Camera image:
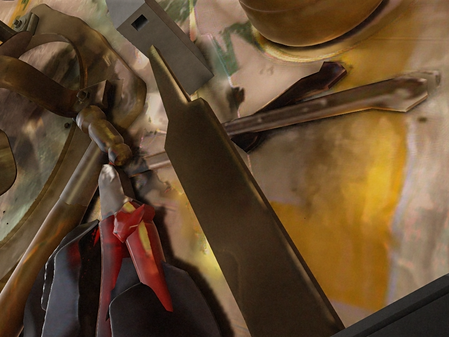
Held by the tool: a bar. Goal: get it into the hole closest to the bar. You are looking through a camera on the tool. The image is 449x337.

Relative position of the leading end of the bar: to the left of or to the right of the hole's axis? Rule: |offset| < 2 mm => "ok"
ok
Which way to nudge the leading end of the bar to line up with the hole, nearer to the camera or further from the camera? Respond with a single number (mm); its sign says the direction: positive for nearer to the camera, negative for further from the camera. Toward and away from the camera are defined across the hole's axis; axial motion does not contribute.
+4.7
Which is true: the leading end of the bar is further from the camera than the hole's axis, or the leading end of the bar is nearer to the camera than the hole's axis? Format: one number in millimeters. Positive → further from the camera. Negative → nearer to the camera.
+4.7
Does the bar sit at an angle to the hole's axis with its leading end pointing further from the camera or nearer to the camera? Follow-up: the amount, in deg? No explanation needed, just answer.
1 degree further
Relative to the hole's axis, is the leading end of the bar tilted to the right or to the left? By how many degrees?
1 degree left
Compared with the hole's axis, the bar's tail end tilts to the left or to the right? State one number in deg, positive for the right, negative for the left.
+1
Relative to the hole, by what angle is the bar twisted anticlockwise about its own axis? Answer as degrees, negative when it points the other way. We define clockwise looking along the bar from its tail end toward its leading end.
+5
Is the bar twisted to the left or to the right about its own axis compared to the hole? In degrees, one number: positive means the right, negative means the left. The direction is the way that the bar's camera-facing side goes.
-5
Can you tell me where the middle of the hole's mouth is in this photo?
(140, 23)
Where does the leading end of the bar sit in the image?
(152, 50)
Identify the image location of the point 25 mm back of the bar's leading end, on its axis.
(166, 79)
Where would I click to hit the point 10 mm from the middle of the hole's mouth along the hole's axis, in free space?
(144, 33)
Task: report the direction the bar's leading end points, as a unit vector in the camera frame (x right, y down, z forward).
[-0.37, -0.73, 0.57]
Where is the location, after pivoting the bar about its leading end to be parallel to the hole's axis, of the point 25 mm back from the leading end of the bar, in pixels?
(165, 80)
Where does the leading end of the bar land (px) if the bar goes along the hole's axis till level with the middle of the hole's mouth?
(144, 30)
